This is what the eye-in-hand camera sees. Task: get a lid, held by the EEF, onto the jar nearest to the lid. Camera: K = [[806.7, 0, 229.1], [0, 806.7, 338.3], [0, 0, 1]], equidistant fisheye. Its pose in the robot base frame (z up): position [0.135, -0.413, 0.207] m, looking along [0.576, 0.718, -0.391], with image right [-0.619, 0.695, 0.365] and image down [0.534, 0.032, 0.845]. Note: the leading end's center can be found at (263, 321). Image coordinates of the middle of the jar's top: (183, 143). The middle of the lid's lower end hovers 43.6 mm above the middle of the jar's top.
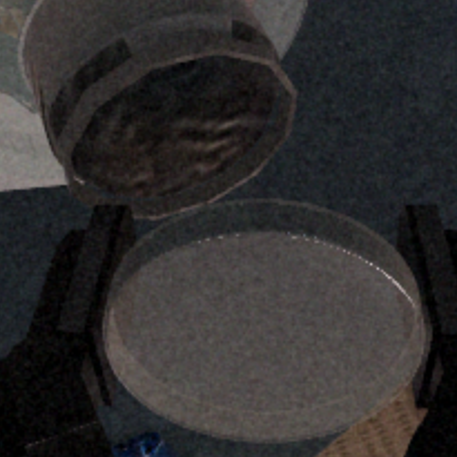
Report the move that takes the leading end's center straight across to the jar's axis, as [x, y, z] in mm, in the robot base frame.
[-1.6, -1.5, 0.0]
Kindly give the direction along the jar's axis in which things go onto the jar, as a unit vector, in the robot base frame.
[0.00, 0.00, -1.00]
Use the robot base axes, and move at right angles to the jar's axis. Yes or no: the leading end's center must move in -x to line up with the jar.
Yes
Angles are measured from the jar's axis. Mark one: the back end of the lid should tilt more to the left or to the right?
right
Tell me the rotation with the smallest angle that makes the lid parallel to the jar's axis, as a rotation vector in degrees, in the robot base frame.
[-29, -3, 0]
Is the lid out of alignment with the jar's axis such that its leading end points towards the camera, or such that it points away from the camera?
Away
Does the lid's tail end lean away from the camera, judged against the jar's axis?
No
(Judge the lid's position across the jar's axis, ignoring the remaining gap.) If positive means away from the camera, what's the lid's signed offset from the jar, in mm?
+2 mm
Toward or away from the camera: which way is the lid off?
Away from the camera
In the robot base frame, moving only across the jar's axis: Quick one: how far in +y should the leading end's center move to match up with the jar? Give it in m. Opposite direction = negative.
-0.002
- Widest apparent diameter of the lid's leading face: 312 px
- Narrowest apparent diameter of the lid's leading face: 215 px
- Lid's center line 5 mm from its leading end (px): (263, 341)
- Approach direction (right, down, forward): [-0.37, -0.84, 0.39]
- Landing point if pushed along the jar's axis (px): (184, 149)
